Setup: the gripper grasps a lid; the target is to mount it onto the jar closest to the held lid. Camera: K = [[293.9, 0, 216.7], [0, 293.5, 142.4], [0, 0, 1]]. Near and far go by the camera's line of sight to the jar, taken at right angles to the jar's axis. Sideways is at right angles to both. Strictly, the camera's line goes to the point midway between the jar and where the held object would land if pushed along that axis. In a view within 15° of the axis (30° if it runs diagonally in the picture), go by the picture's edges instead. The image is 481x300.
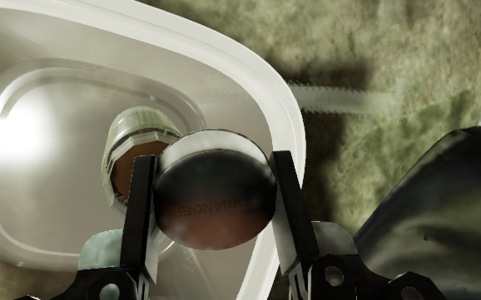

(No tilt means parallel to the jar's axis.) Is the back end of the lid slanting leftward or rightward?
It slants leftward.
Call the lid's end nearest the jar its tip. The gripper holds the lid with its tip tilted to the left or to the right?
The tip is tilted to the right.
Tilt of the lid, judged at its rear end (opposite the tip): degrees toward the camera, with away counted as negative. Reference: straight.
-7°
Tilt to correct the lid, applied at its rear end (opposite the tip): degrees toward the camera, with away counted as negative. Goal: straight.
7°
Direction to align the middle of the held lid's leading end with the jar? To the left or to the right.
left
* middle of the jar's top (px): (154, 183)
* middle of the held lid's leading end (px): (212, 180)
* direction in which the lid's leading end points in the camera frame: [-0.07, -0.46, 0.89]
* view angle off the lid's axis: 35 deg
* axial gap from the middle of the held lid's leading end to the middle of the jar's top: 9.6 mm
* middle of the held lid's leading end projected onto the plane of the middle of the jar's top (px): (205, 172)
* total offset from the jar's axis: 20.8 mm
